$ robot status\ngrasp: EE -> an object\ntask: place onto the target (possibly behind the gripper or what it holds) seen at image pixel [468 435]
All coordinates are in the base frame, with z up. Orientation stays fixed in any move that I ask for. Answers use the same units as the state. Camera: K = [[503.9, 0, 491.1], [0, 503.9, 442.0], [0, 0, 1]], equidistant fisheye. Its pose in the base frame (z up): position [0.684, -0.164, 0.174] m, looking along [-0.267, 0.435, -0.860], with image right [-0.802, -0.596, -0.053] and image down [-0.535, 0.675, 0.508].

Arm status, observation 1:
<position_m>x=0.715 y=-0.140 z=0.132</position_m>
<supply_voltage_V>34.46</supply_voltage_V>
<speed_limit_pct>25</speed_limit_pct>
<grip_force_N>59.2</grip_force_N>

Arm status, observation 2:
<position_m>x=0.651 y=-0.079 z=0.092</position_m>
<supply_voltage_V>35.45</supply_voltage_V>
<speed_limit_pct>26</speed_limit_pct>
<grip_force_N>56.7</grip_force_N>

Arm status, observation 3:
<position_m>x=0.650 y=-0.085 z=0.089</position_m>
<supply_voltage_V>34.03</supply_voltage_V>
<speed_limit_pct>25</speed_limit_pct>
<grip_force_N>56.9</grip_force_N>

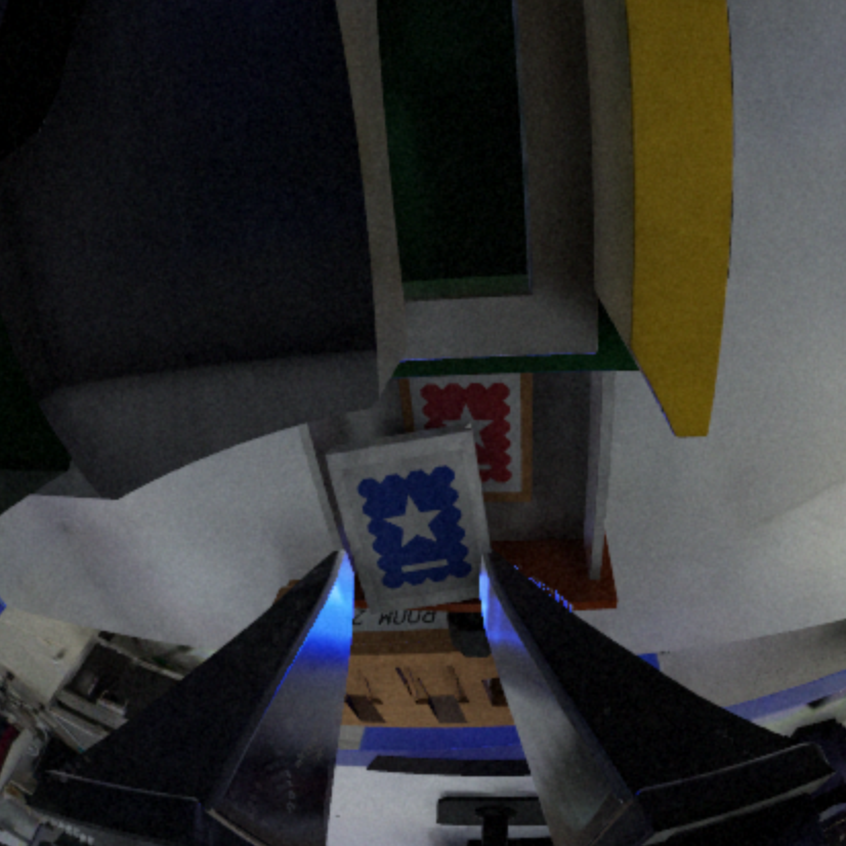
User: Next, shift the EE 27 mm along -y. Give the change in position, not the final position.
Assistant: x=0.000 y=-0.027 z=0.000
